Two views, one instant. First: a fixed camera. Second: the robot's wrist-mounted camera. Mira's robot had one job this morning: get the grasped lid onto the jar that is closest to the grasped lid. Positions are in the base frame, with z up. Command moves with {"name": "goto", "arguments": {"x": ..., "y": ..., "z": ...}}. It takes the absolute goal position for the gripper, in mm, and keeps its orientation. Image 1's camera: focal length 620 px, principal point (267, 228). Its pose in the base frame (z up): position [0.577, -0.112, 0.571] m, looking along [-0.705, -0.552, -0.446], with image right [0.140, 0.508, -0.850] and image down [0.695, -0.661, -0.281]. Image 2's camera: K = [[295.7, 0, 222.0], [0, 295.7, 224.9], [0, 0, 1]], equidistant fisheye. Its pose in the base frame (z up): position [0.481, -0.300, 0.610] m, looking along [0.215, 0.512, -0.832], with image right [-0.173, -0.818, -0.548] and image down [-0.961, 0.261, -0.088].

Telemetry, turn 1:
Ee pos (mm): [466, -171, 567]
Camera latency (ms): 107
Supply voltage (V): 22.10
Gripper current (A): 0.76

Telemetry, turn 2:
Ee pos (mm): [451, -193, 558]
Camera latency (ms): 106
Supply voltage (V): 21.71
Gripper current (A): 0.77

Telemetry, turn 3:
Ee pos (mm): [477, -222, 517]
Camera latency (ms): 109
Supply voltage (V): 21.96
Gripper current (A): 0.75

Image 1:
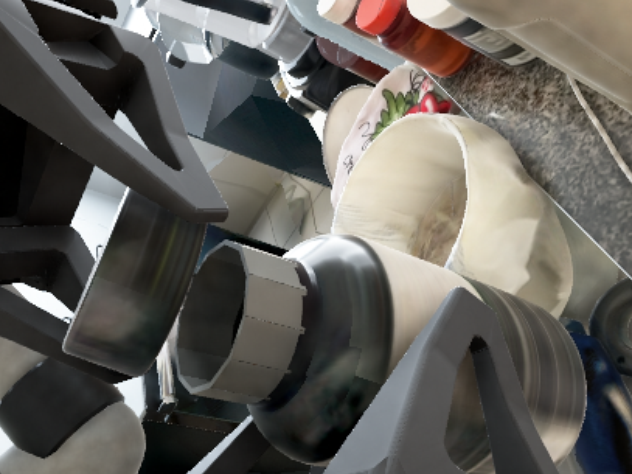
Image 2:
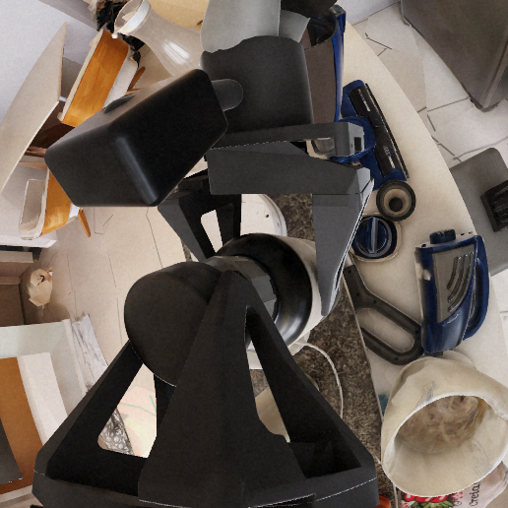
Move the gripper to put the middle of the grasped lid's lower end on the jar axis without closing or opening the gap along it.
{"name": "goto", "arguments": {"x": 481, "y": -224, "z": 517}}
